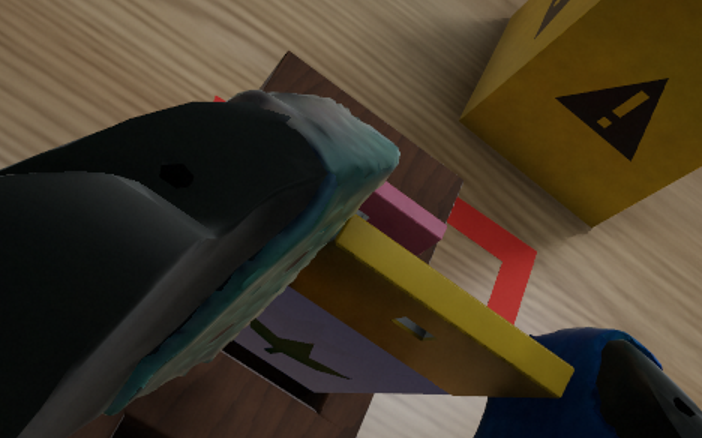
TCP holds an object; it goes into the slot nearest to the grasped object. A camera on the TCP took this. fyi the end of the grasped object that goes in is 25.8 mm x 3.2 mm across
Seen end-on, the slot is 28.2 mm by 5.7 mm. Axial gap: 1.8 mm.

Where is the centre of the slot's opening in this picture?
(257, 352)

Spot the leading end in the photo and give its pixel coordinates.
(257, 345)

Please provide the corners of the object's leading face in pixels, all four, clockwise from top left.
(198, 296), (323, 377), (314, 393), (188, 311)

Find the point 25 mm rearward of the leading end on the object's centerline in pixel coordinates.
(299, 337)

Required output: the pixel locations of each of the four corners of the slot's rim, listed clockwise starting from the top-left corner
(194, 292), (332, 381), (318, 411), (177, 322)

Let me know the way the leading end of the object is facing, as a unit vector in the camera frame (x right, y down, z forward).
[-0.31, 0.10, 0.94]

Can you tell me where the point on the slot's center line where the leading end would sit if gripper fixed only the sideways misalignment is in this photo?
(261, 349)

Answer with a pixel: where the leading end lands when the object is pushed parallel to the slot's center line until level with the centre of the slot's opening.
(253, 348)

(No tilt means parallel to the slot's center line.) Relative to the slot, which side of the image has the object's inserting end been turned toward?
Right

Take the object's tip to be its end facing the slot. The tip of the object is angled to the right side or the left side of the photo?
It is angled to the right side.

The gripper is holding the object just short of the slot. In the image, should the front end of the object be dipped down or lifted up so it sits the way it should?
down

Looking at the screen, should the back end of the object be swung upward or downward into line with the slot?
upward

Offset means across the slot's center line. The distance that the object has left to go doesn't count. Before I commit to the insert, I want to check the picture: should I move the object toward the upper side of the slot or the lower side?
Move it toward the lower side in the picture.

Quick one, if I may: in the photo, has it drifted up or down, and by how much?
Up, 1 mm

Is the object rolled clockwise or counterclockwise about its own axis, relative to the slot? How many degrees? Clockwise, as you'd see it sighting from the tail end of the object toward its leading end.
0°
